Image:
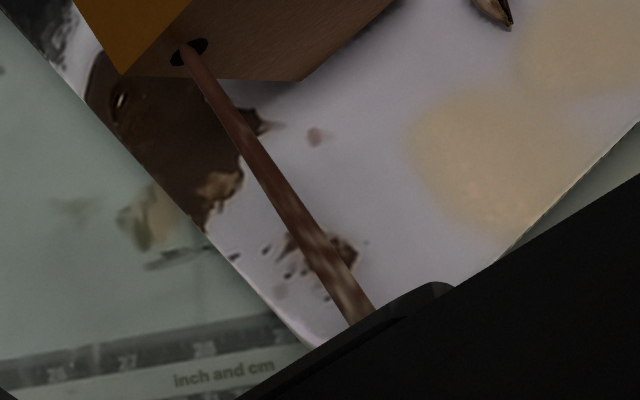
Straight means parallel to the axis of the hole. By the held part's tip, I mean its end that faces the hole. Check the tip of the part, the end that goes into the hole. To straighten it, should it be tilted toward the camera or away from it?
Away from it
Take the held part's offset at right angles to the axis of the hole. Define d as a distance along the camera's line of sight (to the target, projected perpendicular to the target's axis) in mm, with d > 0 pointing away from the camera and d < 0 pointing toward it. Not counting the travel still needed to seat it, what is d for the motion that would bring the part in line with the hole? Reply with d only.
5.9
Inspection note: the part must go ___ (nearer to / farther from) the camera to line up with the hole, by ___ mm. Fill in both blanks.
Farther from, 5.9 mm
